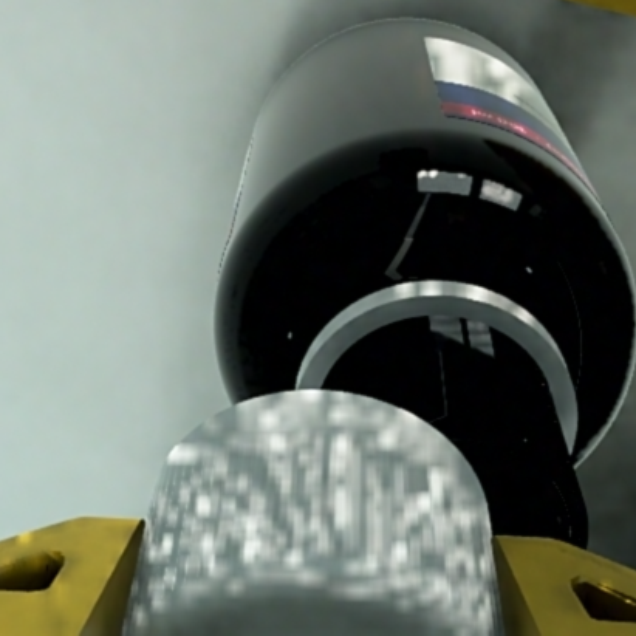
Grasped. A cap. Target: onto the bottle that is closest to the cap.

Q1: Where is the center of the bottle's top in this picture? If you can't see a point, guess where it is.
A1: (448, 535)

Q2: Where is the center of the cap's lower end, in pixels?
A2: (317, 527)

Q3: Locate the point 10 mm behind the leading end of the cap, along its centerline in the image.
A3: (313, 621)

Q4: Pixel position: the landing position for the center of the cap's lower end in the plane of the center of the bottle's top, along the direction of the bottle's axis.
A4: (318, 500)

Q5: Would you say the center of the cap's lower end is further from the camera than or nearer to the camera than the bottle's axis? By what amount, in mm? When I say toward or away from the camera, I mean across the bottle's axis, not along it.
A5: nearer, 4 mm

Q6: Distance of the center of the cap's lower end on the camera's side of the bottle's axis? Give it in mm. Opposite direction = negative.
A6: 4

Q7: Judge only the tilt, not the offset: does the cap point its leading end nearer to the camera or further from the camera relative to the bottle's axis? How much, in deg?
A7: nearer, 6°

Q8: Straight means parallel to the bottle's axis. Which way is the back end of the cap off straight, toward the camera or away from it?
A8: Away from the camera, by 6°.

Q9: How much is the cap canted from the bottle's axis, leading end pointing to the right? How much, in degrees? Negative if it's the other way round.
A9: 1
